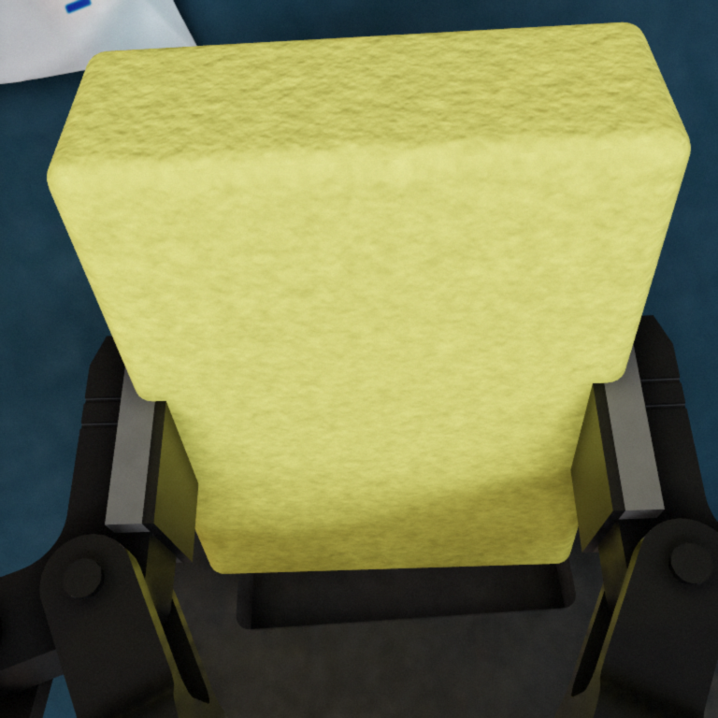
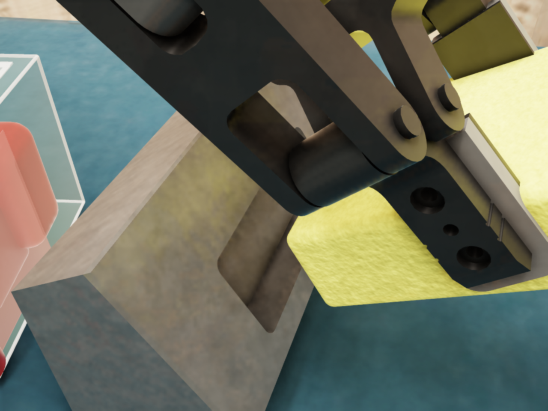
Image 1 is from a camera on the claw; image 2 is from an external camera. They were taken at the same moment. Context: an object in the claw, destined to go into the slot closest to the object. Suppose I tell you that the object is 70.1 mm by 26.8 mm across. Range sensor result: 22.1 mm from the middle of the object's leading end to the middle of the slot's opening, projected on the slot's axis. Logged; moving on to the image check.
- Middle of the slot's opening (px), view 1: (400, 552)
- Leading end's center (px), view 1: (387, 513)
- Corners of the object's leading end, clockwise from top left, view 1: (225, 465), (548, 453), (568, 566), (213, 577)
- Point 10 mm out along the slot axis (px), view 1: (398, 532)
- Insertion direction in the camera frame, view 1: [0.09, 0.62, 0.78]
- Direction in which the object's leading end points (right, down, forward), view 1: [0.06, 0.64, 0.77]
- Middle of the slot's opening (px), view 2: (285, 219)
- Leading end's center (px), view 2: (342, 197)
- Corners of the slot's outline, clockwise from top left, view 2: (297, 123), (336, 187), (271, 337), (213, 265)
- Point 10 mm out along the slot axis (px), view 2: (310, 213)
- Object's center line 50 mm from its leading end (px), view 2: (509, 161)
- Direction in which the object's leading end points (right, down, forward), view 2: [-0.79, 0.18, 0.59]
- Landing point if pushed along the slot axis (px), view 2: (285, 212)
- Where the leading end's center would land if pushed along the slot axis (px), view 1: (393, 560)
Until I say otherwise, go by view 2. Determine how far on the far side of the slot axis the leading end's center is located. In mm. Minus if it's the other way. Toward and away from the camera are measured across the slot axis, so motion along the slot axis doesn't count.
+0.6
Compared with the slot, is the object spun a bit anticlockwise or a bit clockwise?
clockwise
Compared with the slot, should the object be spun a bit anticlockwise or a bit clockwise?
anticlockwise
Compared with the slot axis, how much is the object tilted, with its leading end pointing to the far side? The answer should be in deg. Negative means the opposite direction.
+1
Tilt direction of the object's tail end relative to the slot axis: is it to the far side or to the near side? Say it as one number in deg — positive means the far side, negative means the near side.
-1
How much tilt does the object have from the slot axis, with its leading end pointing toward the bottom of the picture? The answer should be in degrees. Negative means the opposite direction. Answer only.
-2
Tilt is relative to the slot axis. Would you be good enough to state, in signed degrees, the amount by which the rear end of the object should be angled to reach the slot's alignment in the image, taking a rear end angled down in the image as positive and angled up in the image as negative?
-2°
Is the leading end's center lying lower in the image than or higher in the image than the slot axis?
Higher
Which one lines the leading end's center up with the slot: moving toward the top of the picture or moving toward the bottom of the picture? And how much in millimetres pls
Down, 2.3 mm
